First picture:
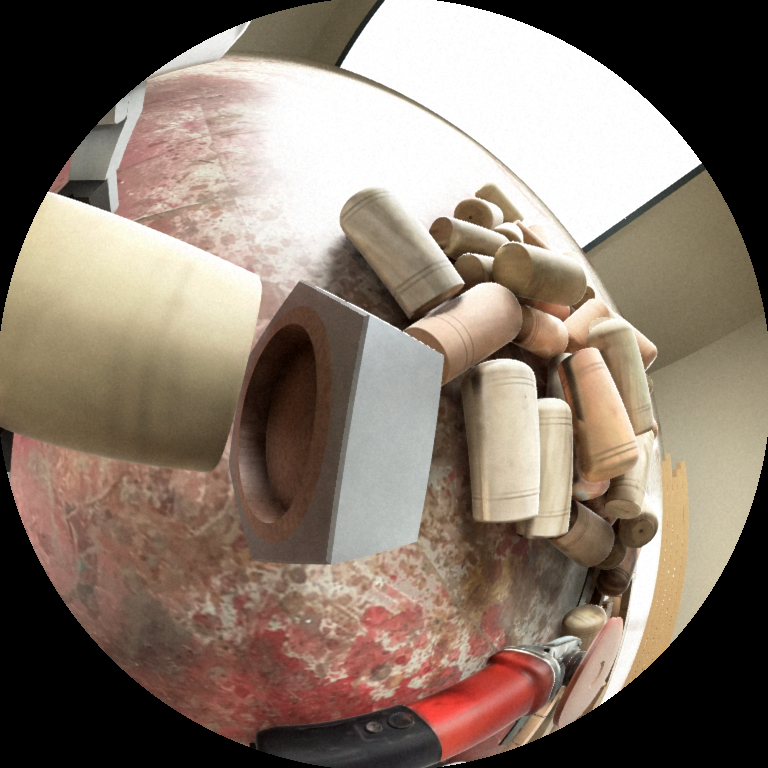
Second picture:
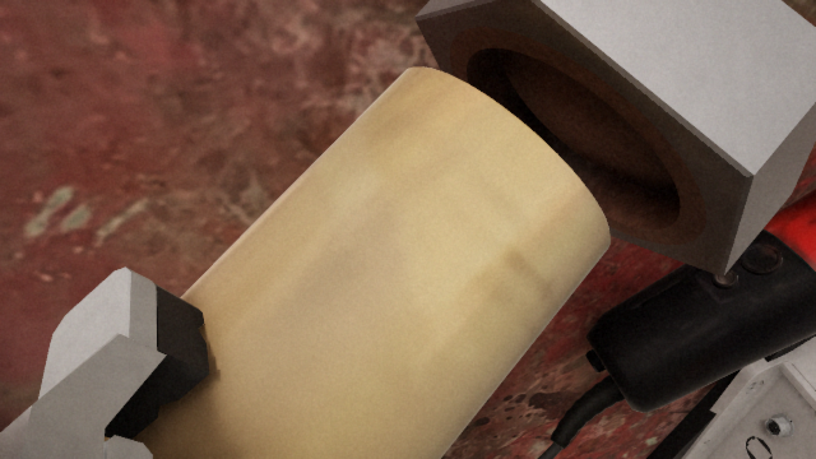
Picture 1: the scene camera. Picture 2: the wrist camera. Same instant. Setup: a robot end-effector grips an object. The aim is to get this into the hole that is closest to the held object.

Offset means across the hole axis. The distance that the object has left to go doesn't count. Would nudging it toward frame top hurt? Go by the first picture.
Yes

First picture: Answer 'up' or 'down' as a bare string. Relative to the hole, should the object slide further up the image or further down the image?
down

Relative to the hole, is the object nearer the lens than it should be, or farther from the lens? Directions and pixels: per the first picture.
Farther

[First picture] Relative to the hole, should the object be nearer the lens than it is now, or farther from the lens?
Nearer

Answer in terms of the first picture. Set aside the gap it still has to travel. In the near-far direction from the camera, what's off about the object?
It's too far from the camera.
